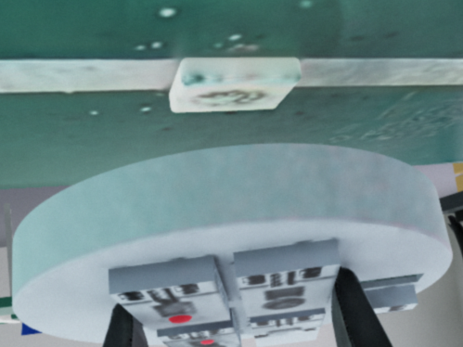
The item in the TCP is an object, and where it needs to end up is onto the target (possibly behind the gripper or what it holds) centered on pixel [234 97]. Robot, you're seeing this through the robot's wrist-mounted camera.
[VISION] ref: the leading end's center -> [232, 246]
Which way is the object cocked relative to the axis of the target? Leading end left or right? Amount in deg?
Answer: 0°

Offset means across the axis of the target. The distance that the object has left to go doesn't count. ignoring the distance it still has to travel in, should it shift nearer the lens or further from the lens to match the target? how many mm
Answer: nearer the lens, 7.6 mm

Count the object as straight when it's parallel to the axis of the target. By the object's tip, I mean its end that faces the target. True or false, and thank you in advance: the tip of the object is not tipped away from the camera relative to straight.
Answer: False

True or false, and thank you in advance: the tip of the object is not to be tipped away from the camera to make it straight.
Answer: True

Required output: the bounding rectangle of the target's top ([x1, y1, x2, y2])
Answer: [168, 78, 305, 114]

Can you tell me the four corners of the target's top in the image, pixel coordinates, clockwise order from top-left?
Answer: [183, 80], [305, 78], [275, 111], [168, 114]

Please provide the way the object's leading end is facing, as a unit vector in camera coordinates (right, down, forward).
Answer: [-0.11, -0.93, 0.36]

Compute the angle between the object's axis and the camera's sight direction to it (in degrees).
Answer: 71°

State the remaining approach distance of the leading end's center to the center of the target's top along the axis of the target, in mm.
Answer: 37.5 mm

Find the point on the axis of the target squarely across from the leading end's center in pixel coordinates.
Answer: [252, 241]

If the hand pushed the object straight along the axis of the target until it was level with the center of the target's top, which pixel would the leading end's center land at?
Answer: [215, 110]

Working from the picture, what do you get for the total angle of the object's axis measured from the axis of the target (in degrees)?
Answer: 14°
